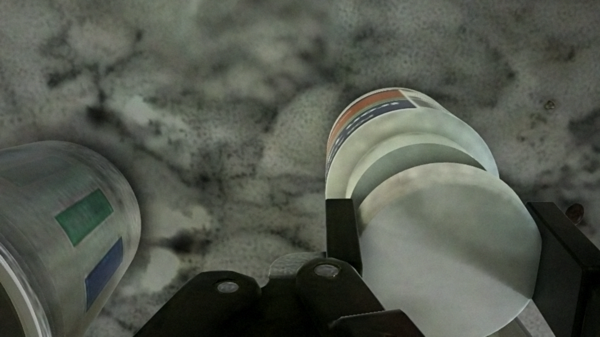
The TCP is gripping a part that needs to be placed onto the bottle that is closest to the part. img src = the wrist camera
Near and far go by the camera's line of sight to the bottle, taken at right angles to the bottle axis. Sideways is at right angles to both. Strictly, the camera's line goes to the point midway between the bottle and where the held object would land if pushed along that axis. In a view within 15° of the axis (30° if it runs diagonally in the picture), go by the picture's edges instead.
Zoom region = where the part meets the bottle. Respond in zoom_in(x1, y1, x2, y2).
zoom_in(260, 17, 580, 337)
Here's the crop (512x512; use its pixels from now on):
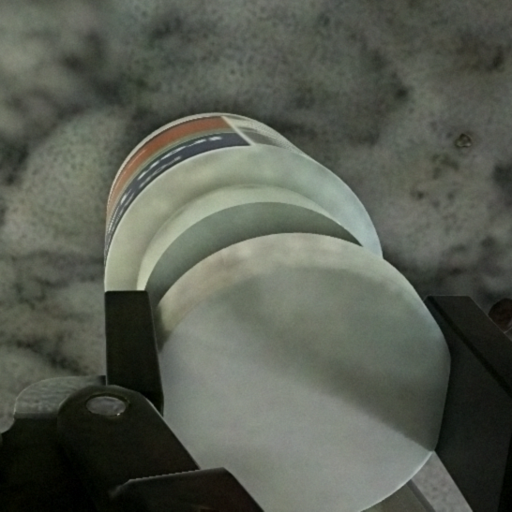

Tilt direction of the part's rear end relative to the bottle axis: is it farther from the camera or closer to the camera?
farther

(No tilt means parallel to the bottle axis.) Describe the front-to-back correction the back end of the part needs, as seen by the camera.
Leaning toward the camera

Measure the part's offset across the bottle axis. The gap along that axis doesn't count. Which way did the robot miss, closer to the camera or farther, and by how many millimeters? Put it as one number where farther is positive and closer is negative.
+5.6 mm

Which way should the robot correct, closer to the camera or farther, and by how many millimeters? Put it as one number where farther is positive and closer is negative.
-5.6 mm

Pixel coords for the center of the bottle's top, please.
(262,323)

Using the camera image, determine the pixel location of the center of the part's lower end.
(284,367)

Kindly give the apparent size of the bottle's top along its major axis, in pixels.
251

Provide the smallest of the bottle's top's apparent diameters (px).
232

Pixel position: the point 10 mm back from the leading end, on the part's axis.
(295,400)

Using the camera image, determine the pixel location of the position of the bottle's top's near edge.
(210,213)

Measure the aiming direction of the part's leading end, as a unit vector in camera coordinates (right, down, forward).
[0.03, -0.39, 0.92]

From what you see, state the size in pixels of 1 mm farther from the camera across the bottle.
5.8

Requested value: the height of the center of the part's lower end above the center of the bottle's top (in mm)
7.1

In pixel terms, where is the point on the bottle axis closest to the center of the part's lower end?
(269,336)

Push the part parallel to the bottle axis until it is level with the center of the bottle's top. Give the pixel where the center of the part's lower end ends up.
(277,352)

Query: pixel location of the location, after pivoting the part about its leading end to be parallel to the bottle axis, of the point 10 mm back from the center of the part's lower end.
(295,389)
